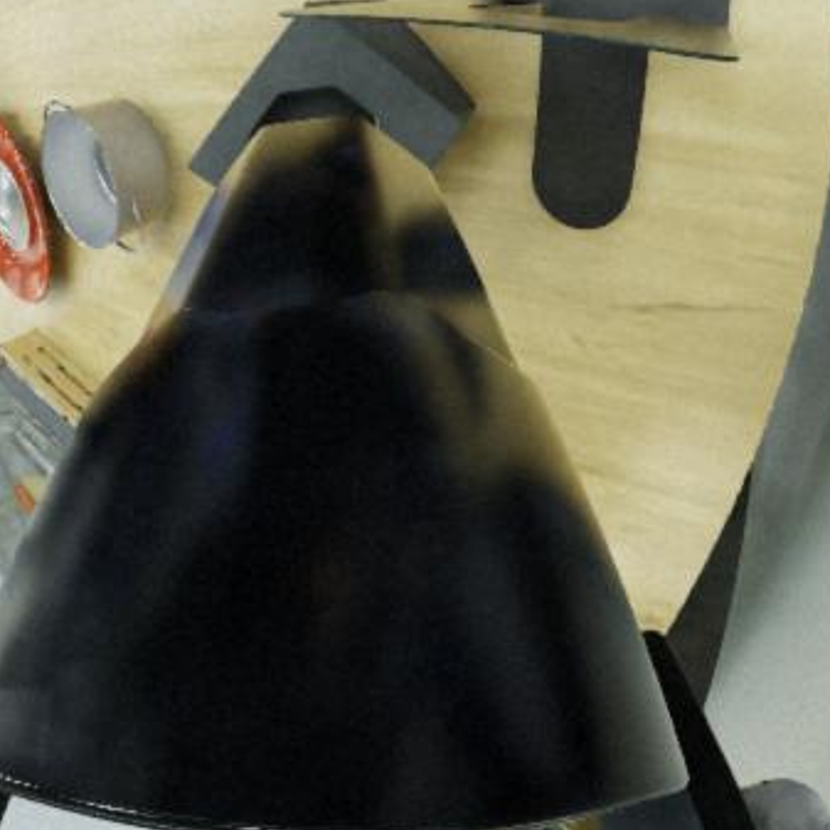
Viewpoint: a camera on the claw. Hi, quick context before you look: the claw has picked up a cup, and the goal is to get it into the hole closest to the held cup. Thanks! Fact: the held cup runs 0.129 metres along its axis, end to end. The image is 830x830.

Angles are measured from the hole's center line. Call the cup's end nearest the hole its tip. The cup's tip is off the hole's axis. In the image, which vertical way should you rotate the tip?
Down
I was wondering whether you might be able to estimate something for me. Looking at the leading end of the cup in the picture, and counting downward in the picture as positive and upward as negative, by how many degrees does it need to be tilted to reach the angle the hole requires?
+11.0°
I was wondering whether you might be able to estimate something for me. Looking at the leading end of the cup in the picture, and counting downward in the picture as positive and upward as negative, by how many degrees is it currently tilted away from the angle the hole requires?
-11.0°
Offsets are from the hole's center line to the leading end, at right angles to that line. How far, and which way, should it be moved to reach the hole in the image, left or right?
2.5 mm left
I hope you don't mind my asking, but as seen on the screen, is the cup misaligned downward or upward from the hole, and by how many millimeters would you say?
Upward, 8.4 mm
